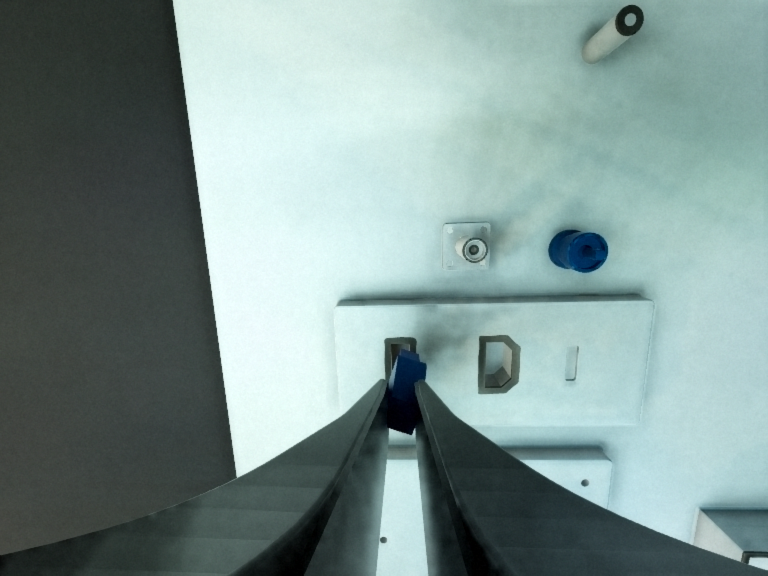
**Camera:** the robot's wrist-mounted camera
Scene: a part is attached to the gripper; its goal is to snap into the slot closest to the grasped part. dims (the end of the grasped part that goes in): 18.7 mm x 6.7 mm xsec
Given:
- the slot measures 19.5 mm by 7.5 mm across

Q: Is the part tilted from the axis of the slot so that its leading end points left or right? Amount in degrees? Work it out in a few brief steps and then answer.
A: Leading end at (402, 374)
20 mm back along its center line: (401, 405)
If it were straight, that would be at (402, 404)
The difference has a component of 1.0 px left
At about 3.35 px/mm, that's 1.0 / 3.35 = 0.3 mm
Its tail end leans asin(0.3 / 20) = 1° that way, so its leading end points right
=> right, 1 deg

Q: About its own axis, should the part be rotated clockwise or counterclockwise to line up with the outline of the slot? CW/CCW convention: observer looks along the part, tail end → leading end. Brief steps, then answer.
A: Across its leading end, its midline runs from (393, 371) to (411, 376)
Matched to the slot, that would run from (392, 374) to (411, 374)
So it's rolled about 19° clockwise
=> counterclockwise

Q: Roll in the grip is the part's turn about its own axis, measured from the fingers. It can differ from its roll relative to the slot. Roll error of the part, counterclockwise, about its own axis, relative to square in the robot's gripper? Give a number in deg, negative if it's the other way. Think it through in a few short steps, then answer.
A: Across its leading end, its midline runs from (393, 371) to (411, 376)
Square in the fingers, that would run from (392, 374) to (411, 374)
So it's rolled about 19° clockwise
=> -19

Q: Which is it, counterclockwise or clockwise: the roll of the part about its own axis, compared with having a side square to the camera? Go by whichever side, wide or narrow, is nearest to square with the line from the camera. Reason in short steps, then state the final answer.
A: Across its leading end, its midline runs from (393, 371) to (411, 376)
Square to the camera, that would run from (392, 373) to (411, 374)
So it's rolled about 17° clockwise
=> clockwise

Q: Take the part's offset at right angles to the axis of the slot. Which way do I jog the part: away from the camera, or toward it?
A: away
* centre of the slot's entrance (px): (400, 367)
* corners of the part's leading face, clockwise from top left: (401, 348), (419, 353), (403, 399), (385, 393)
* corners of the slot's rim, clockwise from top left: (390, 343), (410, 343), (410, 390), (391, 390)
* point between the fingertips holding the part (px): (400, 388)
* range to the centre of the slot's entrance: 13.5 cm
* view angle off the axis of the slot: 25 deg
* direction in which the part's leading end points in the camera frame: [0.06, -0.22, 0.97]
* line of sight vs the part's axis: 27 deg
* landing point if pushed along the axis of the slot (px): (401, 363)
